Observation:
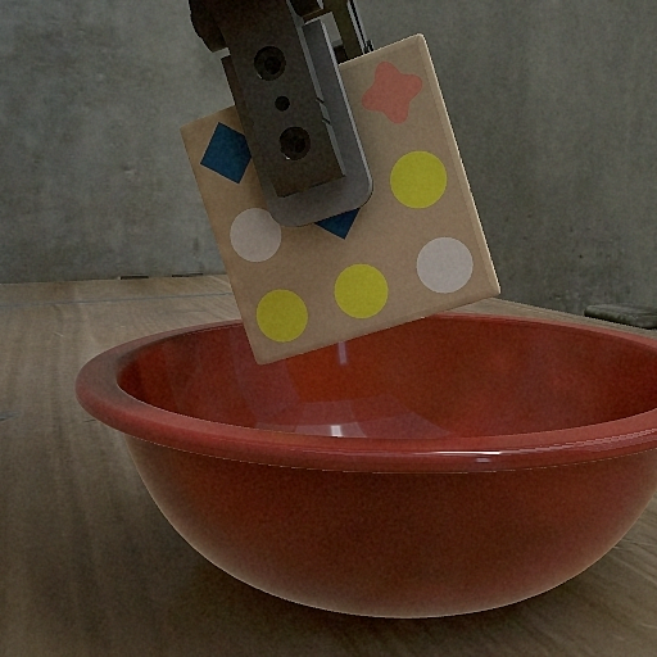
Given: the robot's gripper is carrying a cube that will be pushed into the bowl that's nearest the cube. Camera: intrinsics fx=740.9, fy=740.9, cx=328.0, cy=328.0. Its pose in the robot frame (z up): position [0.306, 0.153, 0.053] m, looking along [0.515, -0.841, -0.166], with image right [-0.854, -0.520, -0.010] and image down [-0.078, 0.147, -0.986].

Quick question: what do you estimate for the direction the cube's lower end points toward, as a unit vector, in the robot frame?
[-0.29, -0.08, -0.95]
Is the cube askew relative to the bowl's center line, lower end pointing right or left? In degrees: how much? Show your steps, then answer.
Lower end at (389, 317)
20 mm back along its center line: (365, 241)
If it were straight, that would be at (389, 237)
The difference has a component of 24.0 px left
At about 4.0 px/mm, that's 24.0 / 4.0 = 6.0 mm
Its tail end leans asin(6.0 / 20) = 17° that way, so its lower end points right
So: Right, 17 degrees
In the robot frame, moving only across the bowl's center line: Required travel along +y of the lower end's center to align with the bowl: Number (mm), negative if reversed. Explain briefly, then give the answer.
Move right ≈ 0.7 mm, along [-0.89, -0.45, 0.00]
Move farther from the camera ≈ 13.1 mm, along [0.45, -0.89, 0.00]
y: 0.7 × -0.45 + 13.1 × -0.89 = -12.0 mm
So: -12.0
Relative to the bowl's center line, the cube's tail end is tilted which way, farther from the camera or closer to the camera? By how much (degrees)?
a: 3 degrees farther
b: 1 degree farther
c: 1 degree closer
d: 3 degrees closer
a
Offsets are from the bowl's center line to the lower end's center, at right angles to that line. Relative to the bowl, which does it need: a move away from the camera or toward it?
away
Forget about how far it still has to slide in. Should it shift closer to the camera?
No
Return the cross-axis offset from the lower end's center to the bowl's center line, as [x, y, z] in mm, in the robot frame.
[5.2, -12.0, 0.0]
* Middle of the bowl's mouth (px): (392, 353)
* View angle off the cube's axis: 85 degrees
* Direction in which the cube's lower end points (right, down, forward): [0.30, 0.95, 0.08]
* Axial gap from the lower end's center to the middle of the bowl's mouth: 12.0 mm
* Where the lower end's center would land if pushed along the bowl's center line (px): (389, 363)
